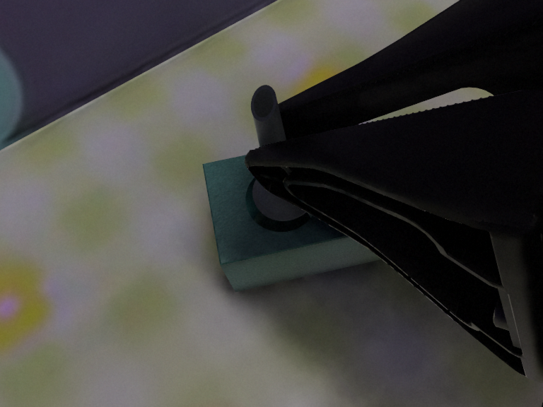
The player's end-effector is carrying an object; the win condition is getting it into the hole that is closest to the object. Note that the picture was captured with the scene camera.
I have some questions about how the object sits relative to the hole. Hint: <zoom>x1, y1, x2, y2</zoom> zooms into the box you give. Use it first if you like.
<zoom>210, 30, 440, 260</zoom>
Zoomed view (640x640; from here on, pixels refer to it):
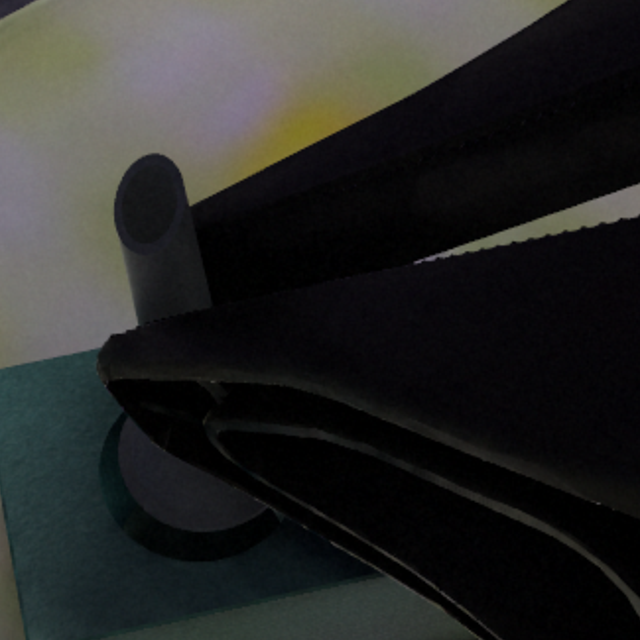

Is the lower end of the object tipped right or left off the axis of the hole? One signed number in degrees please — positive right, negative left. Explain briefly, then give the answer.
Lower end at (207, 450)
30 mm back along its center line: (173, 309)
If it were straight, that would be at (203, 315)
The difference has a component of 29.3 px left
At about 10.78 px/mm, that's 29.3 / 10.78 = 2.7 mm
Its tail end leans asin(2.7 / 30) = 5° that way, so its lower end points right
Answer: 5

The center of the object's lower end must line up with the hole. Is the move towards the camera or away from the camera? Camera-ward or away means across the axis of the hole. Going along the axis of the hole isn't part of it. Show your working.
Lower end at (207, 450), hole at (198, 467)
Gap along the axis ≈ 1.7 mm
Pushed straight in, it lands at (207, 456)
Its miss has a component of 11.0 px away from the camera
Scale that way ≈ 7.81 px/mm
Offset = 11.0 / 7.81 = 1.4 mm
Answer: towards

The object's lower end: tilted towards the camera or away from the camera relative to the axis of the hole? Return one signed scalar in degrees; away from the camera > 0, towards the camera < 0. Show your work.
Lower end at (207, 450)
30 mm back along its center line: (173, 309)
If it were straight, that would be at (203, 315)
The difference has a component of 8.3 px away from the camera
At about 9.28 px/mm, that's 8.3 / 9.28 = 0.9 mm
Its tail end leans asin(0.9 / 30) = 2° that way, so its lower end points towards the camera
Answer: -2
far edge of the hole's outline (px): (195, 379)
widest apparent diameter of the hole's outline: 200 px
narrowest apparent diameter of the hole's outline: 181 px
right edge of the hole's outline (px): (299, 463)
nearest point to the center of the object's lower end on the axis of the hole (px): (198, 461)
